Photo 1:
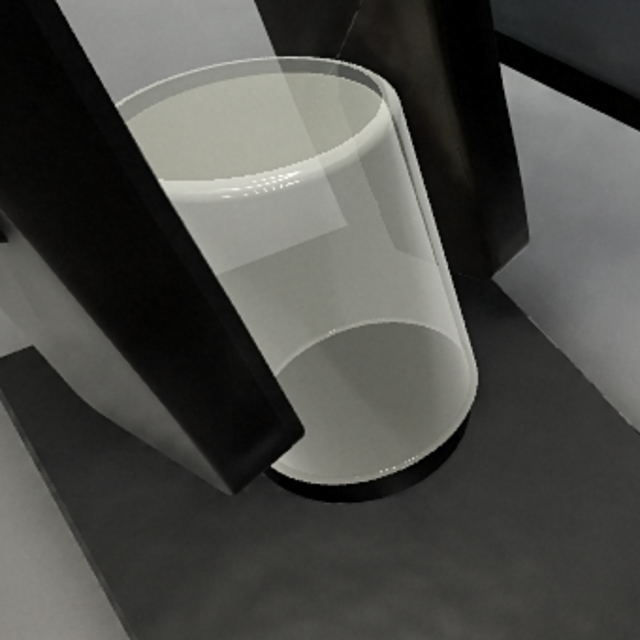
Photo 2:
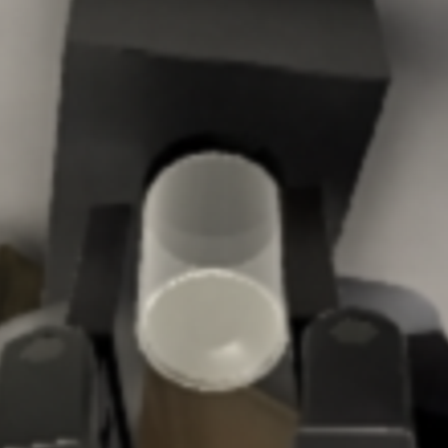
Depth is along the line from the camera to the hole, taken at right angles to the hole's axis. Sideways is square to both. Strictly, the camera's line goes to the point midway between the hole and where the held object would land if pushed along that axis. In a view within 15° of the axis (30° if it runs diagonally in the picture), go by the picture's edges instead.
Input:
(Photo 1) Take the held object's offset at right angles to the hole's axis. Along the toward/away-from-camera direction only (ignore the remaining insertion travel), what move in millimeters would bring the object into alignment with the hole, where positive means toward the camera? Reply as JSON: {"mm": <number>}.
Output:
{"mm": -1.7}
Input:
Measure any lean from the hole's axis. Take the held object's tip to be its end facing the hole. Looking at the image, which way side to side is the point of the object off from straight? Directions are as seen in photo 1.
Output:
Right
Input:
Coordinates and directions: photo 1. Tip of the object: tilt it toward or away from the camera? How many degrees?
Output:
Away, 11°
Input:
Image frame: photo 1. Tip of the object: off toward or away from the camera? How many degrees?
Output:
Toward, 11°
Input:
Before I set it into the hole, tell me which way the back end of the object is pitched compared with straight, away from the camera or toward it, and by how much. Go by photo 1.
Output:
Away from the camera by 11°
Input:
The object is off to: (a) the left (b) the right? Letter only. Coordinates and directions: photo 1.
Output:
b
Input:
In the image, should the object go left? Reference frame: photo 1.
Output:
Yes
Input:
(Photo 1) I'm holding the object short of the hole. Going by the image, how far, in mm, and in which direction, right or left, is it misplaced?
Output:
0.8 mm, right
